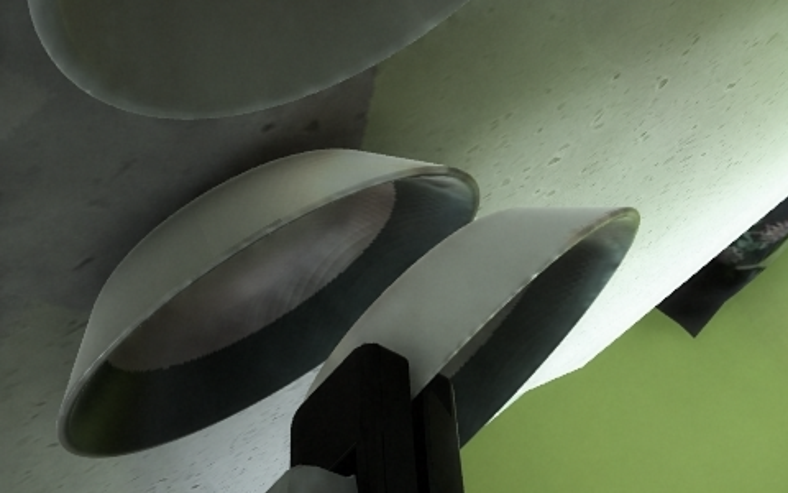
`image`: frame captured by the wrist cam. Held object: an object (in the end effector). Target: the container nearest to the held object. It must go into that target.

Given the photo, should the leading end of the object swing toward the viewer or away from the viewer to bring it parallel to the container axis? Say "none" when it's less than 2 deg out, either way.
none

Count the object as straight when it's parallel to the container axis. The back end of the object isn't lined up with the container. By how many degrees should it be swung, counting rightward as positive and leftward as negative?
-11°

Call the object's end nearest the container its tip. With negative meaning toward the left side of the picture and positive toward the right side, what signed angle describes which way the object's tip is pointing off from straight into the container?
-11°

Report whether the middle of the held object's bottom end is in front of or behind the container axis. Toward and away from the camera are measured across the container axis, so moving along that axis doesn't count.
in front

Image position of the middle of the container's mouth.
[288, 317]

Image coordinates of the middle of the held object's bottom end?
[406, 316]

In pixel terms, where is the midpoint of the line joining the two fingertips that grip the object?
[374, 393]

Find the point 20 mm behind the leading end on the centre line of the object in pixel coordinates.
[481, 389]

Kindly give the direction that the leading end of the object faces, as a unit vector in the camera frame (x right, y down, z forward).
[-0.72, -0.65, 0.23]

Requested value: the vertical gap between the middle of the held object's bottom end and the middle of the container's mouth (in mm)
14 mm

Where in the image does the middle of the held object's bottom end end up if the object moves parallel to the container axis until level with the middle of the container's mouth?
[368, 260]

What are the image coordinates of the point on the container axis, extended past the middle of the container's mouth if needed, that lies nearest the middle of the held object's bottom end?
[325, 374]
